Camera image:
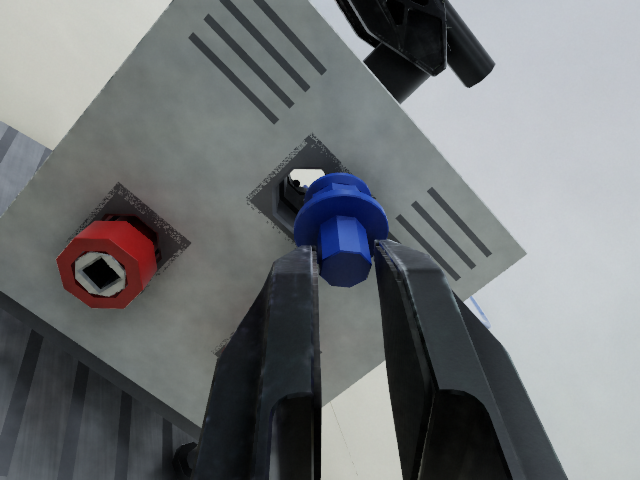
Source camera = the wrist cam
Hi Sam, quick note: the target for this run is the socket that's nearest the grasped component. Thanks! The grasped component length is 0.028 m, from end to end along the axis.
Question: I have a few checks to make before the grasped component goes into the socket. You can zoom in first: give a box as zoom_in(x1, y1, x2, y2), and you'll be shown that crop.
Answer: zoom_in(200, 60, 430, 290)
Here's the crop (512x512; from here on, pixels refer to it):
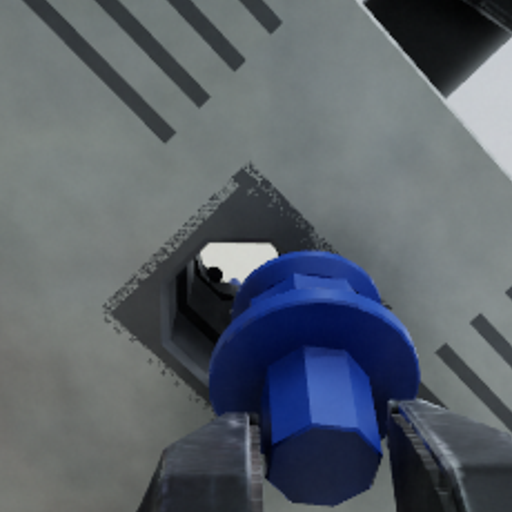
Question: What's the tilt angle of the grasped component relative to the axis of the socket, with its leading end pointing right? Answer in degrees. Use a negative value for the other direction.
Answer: -0.7
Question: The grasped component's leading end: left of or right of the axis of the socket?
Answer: right
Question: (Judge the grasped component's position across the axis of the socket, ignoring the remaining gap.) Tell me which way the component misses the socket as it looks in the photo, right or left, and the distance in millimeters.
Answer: Right, 8.4 millimeters
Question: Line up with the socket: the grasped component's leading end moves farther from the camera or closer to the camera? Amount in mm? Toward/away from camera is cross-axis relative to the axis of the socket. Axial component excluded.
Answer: 4.0 mm farther
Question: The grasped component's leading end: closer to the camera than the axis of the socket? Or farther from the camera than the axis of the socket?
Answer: closer
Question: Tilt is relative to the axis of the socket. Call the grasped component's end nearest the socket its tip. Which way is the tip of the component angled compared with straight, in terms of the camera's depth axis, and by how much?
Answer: Toward the camera, 16.8°
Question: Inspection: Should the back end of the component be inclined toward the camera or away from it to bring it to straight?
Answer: The back end should be inclined 16.8° toward the camera.
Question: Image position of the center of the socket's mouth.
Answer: (239, 313)
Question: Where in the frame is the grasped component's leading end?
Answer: (305, 306)
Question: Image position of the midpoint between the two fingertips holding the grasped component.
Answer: (312, 429)
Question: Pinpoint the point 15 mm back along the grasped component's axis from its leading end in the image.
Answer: (314, 385)
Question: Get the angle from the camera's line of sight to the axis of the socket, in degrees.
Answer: 18.6
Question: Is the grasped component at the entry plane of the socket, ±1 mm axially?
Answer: no
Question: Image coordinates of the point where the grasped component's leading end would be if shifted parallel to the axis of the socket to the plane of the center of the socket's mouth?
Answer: (301, 281)
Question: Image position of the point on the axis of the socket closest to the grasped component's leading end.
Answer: (237, 340)
